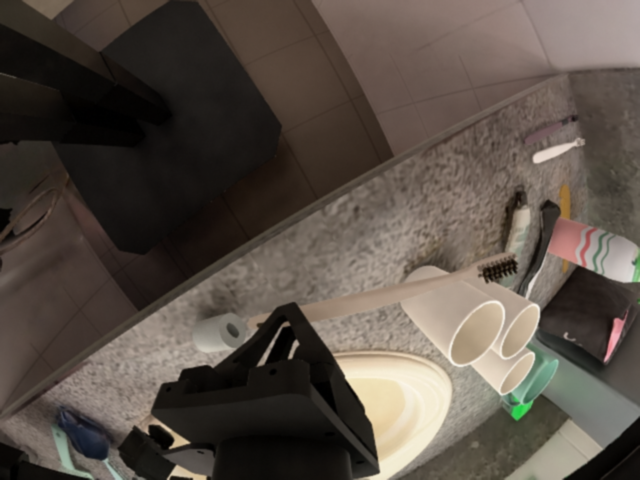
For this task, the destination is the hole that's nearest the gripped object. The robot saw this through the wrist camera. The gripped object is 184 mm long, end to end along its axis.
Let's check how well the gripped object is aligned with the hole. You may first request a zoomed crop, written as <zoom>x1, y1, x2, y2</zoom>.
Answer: <zoom>200, 270, 300, 370</zoom>
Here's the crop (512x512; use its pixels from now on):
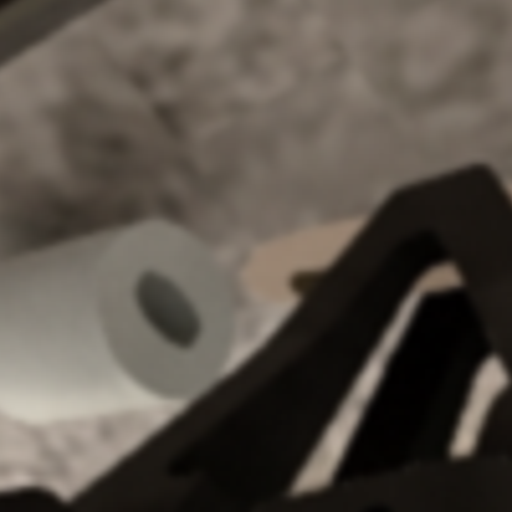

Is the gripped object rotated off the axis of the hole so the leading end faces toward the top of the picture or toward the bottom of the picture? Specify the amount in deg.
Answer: 4 deg up

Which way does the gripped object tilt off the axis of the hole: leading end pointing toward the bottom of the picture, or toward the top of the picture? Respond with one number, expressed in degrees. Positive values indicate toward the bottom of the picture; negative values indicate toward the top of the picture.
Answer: -4

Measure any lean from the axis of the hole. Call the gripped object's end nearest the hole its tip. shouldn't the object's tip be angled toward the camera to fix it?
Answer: no

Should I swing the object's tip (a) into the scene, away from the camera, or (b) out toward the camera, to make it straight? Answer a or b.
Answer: a

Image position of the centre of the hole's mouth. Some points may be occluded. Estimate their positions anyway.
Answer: (168, 309)

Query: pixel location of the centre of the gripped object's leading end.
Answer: (251, 278)

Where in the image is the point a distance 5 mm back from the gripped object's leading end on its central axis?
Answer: (280, 274)

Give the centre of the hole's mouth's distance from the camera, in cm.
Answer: 21.9 cm

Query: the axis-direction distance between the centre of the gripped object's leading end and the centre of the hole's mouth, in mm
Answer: 19.1

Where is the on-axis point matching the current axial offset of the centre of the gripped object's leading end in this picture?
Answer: (256, 289)

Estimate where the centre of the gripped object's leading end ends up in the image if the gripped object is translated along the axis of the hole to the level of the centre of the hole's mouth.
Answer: (163, 300)
